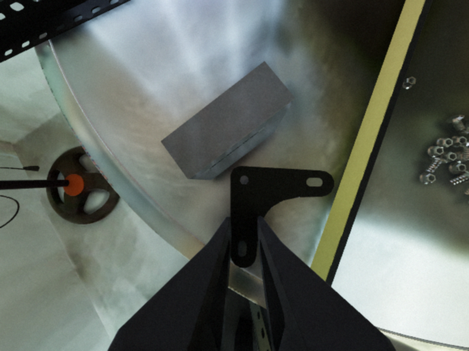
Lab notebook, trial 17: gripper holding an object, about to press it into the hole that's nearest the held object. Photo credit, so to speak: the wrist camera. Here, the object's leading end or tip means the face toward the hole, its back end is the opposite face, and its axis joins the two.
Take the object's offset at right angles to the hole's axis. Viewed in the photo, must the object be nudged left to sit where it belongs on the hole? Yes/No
No
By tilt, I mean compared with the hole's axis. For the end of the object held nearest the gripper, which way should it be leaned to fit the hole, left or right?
left
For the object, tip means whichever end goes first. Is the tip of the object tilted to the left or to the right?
The tip is tilted to the left.
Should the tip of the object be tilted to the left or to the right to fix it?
The tip should be tilted to the right.
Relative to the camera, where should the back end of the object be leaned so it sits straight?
Toward the camera
